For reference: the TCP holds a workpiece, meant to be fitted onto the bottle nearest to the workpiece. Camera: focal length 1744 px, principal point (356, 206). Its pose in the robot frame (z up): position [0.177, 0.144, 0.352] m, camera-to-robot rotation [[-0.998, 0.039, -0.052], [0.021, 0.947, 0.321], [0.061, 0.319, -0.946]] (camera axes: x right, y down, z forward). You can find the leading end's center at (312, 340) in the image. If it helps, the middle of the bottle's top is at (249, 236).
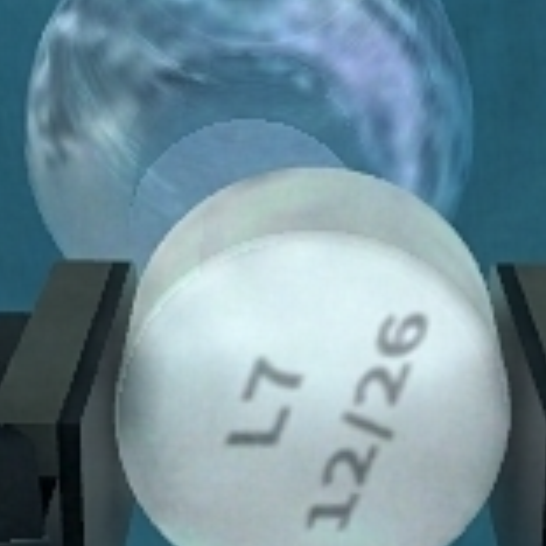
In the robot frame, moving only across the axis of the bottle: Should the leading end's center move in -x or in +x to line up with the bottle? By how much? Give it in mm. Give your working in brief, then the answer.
Move right ≈ -5.6 mm, along [-1.00, -0.01, 0.00]
Move away from the camera ≈ 2.5 mm, along [-0.01, 1.00, 0.00]
x: -5.6 × -1.0 + 2.5 × -0.01 = 5.6 mm
Answer: +x, 5.6 mm
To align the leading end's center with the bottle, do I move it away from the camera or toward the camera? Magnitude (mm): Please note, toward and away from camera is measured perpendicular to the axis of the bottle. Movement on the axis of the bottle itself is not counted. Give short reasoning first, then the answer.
Leading end at (312, 340), bottle at (249, 236)
Gap along the axis ≈ 35.5 mm
Pushed straight on, it lands at (300, 211)
Its miss has a component of 22.2 px toward the camera
Scale that way ≈ 8.75 px/mm
Offset = 22.2 / 8.75 = 2.5 mm
Answer: away, 2.5 mm
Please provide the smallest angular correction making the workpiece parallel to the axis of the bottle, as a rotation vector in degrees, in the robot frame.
[-1, -1, 0]
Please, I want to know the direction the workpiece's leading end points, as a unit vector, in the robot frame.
[-0.03, 0.02, -1.00]
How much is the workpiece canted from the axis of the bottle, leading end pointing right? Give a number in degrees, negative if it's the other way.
1
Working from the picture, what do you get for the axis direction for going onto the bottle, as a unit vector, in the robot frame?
[0.00, 0.00, -1.00]
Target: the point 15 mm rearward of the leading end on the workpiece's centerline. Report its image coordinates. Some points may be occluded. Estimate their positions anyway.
(314, 409)
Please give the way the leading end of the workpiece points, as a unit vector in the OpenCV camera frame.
[-0.04, -0.30, 0.95]
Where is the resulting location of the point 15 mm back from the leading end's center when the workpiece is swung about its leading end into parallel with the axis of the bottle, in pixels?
(319, 413)
